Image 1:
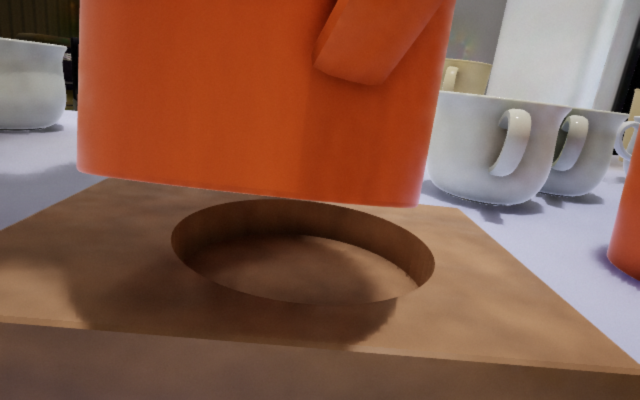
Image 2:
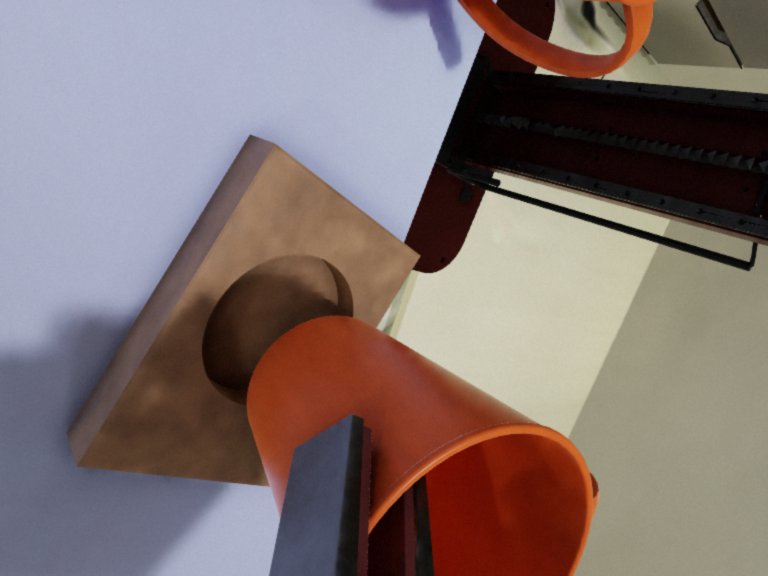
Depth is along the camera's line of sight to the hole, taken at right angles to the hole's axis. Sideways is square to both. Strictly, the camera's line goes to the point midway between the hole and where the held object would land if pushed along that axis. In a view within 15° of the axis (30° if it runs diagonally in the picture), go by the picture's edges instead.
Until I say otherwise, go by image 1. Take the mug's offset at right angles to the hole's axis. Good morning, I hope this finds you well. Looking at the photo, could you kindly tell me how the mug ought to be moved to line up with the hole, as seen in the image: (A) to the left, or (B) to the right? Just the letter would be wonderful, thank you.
B
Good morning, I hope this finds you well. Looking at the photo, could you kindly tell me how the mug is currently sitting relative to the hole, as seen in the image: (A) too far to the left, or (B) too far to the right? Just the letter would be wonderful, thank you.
A
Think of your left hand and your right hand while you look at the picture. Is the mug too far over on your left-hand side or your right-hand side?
It's too far over on the left-hand side.
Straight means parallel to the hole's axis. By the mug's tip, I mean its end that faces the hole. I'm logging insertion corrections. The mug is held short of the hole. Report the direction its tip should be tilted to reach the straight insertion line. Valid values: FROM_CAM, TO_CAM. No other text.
FROM_CAM
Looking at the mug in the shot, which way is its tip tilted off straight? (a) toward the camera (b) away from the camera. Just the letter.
a
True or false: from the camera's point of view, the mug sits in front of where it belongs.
True
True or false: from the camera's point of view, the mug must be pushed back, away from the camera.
True
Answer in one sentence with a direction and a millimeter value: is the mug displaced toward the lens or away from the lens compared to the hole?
It is displaced 21 mm toward the lens.
